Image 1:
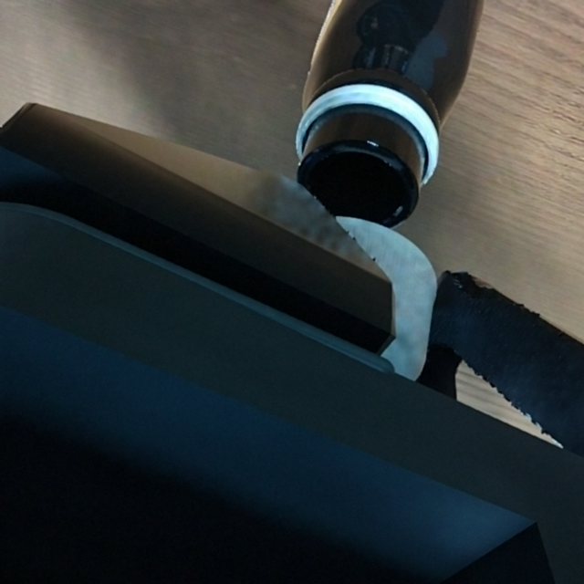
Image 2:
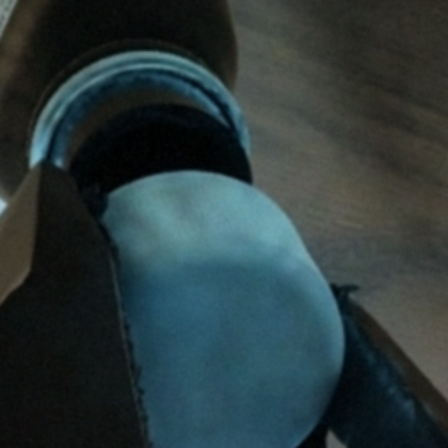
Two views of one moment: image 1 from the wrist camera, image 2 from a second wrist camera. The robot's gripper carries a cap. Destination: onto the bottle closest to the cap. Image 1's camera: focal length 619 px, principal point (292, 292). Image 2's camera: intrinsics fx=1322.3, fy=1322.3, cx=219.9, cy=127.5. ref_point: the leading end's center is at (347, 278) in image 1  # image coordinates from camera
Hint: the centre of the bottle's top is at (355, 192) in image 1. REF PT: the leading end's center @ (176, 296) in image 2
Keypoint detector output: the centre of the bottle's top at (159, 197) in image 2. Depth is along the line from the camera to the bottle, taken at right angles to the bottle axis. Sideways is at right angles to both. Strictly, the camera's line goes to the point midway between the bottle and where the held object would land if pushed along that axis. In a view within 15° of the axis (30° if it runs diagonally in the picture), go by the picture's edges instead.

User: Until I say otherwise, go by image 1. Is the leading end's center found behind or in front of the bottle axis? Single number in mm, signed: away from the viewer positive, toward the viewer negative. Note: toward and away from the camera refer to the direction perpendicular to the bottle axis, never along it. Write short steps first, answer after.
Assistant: Image 1: leading end at (347, 278), bottle at (355, 192)
Image 2: leading end at (176, 296), bottle at (159, 197)
Let g be the gap along the axis, d the offset away from image 1's camera, and s the offset to the right in image 1
s ≈ 2.1 mm
In image 1 it looks 14.4 mm out along the axis: 0.68 g + 0.73 d - 0.01 s = 14.4
In image 2 it looks 10.5 mm out along the axis: 0.44 g - 0.76 d - 0.48 s = 10.5
Solving: g = 23.1 mm, d = -1.8 mm
Answer: -1.8

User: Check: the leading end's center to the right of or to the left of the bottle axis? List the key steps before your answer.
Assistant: Leading end at (347, 278), bottle at (355, 192)
Gap along the axis ≈ 23.2 mm
Pushed straight on, it lands at (368, 187)
Its miss has a component of 11.0 px to the right
Scale that way ≈ 5.18 px/mm
Offset = 11.0 / 5.18 = 2.1 mm
Answer: right

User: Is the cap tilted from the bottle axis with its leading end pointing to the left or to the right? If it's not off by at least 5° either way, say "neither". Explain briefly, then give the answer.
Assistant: Leading end at (347, 278)
10 mm back along its center line: (337, 325)
If it were straight, that would be at (337, 326)
The difference has a component of 0.6 px to the left
At about 6.25 px/mm, that's 0.6 / 6.25 = 0.1 mm
Its rear end leans asin(0.1 / 10) = 1° that way, so its leading end points to the right
Answer: neither
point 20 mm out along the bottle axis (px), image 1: (337, 269)
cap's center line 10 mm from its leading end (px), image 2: (196, 342)
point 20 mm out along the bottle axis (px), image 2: (192, 268)
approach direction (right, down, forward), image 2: [-0.22, -0.35, 0.91]
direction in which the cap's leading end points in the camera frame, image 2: [-0.23, -0.35, 0.91]
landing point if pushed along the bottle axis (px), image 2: (139, 210)
